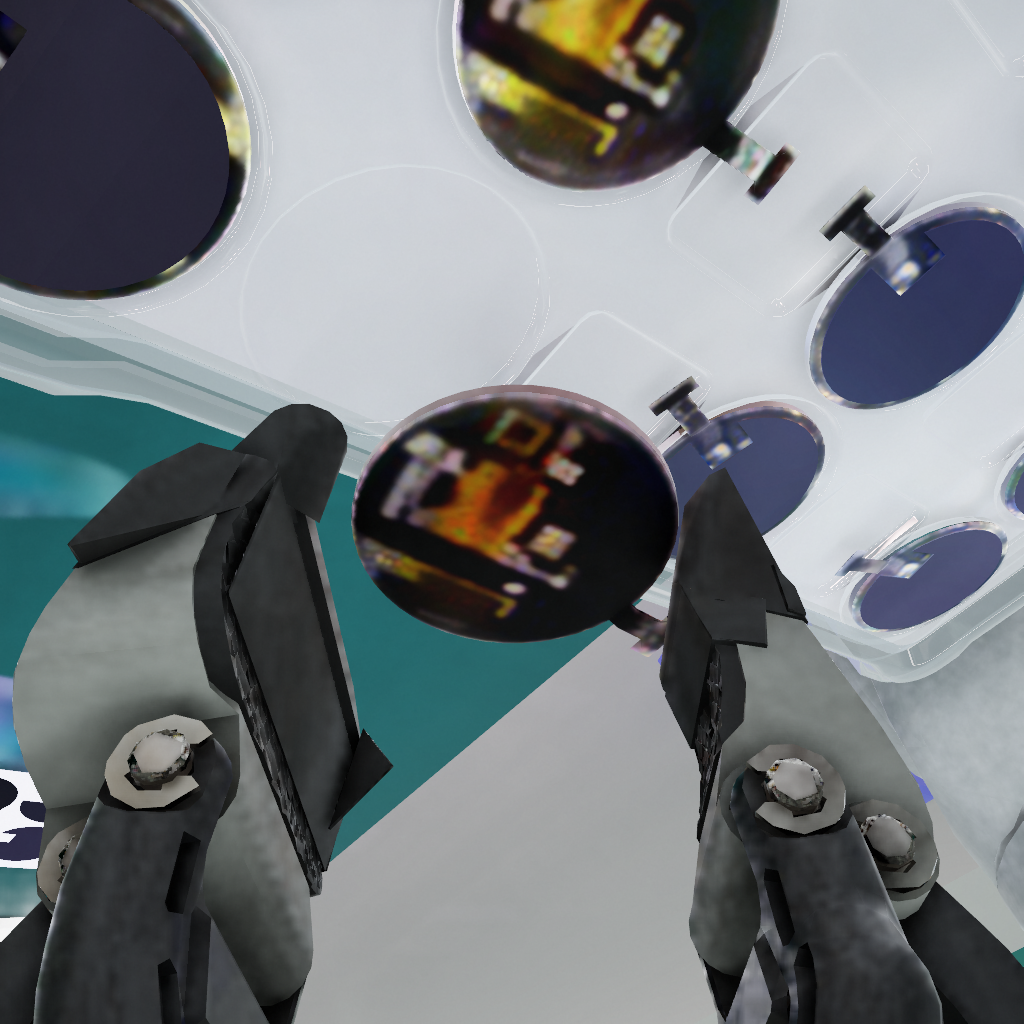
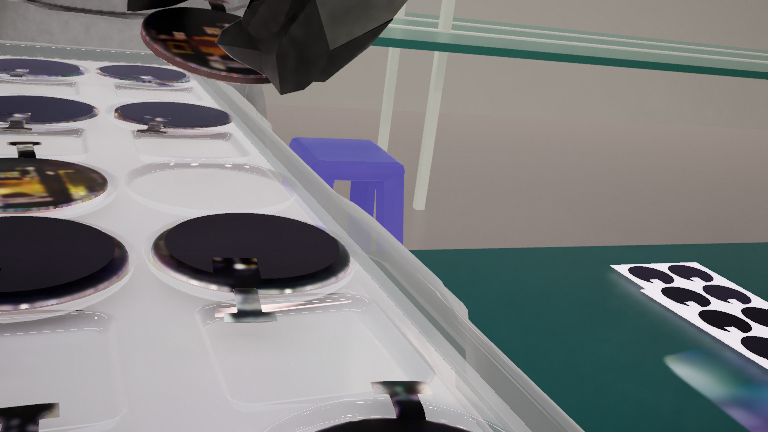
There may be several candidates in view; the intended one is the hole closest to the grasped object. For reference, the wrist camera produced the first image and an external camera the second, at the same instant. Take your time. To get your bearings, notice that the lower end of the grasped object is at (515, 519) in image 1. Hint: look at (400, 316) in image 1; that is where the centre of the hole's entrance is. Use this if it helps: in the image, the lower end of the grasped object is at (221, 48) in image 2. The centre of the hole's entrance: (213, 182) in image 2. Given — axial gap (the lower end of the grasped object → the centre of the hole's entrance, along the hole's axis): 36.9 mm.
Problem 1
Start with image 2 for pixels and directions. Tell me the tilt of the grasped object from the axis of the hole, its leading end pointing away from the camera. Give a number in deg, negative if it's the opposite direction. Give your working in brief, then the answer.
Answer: If it were straight, the grasped object would be seen about 83° from end-on
It's seen about 67° from end-on
Its rear end leans 83 - 67 = 16° toward the camera, so its leading end points away from the camera
Answer: 16
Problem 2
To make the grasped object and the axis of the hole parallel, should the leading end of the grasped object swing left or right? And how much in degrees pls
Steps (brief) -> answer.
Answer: Leading end at (221, 48)
10 mm back along its center line: (227, 16)
If it were straight, that would be at (223, 14)
The difference has a component of 4.3 px right
At about 3.55 px/mm, that's 4.3 / 3.55 = 1.2 mm
Its rear end leans asin(1.2 / 10) = 7° that way, so its leading end points left
Answer: Right, 7°
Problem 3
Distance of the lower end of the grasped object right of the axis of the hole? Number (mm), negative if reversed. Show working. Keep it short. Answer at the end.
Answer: Leading end at (221, 48), hole at (213, 182)
Gap along the axis ≈ 36.9 mm
Pushed straight in, it lands at (215, 169)
Its miss has a component of 1.5 px right
Scale that way ≈ 3.4 px/mm
Offset = 1.5 / 3.4 = 0.4 mm
Answer: 0.4
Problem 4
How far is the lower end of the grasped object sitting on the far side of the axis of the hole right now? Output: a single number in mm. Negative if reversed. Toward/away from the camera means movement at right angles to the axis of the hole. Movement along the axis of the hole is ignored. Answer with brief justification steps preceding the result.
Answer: Image 2: leading end at (221, 48), hole at (213, 182)
Image 1: leading end at (515, 519), hole at (400, 316)
Let g be the gap along the axis, d the offset away from image 2's camera, and s the offset to the right in image 2
s ≈ 0.4 mm
In image 2 it looks 39.4 mm out along the axis: 0.95 g + 0.3 d = 39.4
In image 1 it looks 31.6 mm out along the axis: 0.59 g + 0.72 d + 0.38 s = 31.6
Solving: g = 37.3 mm, d = 13.1 mm
Answer: 13.1
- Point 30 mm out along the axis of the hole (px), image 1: (443, 441)
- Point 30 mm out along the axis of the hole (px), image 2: (218, 80)
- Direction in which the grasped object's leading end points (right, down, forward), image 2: [-0.29, 0.80, 0.52]
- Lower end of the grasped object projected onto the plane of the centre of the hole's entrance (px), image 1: (454, 363)
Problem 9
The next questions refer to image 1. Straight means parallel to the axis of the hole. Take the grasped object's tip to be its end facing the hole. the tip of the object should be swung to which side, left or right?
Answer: left
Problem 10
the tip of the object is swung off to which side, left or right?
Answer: right
